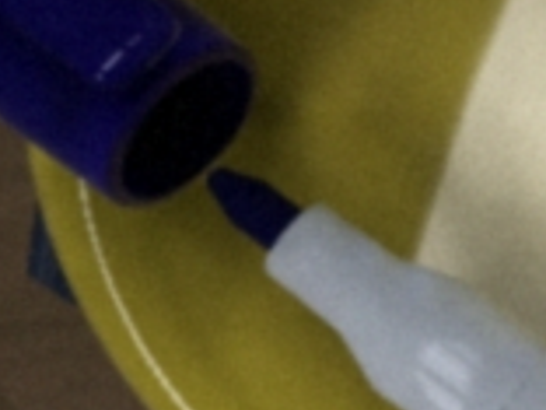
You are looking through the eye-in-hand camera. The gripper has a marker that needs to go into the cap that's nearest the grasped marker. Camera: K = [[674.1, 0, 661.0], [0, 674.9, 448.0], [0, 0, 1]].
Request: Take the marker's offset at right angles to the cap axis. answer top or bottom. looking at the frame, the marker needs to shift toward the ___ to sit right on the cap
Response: top

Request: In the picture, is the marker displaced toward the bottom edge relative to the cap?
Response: Yes

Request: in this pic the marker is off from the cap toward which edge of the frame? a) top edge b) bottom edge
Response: b
